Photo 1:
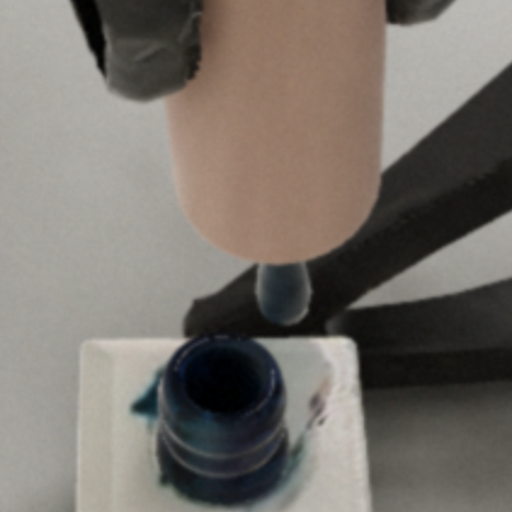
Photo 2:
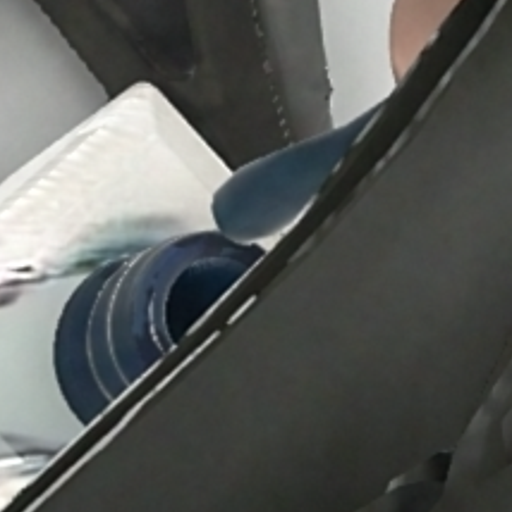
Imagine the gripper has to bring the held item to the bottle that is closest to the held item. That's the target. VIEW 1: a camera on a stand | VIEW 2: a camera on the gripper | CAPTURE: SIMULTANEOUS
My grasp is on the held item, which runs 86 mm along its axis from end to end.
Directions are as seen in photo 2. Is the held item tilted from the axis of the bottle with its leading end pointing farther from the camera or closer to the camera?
closer
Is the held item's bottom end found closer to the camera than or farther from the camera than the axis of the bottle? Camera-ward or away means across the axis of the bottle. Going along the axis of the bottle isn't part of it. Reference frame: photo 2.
closer
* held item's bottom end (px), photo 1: (284, 307)
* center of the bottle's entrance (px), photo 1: (222, 376)
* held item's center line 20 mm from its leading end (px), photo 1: (279, 203)
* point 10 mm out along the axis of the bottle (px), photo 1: (223, 313)
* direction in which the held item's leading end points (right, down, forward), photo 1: [-0.14, 0.44, 0.89]
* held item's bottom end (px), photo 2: (230, 216)
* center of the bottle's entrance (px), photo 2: (223, 311)
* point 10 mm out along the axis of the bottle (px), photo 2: (289, 276)
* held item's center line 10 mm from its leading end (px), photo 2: (329, 162)
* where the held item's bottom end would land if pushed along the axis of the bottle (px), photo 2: (164, 255)
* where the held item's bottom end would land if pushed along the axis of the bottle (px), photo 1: (280, 372)
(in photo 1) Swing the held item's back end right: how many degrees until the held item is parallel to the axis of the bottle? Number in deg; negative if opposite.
+3.3
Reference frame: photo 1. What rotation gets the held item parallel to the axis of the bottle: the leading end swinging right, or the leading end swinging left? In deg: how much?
3.3 degrees left
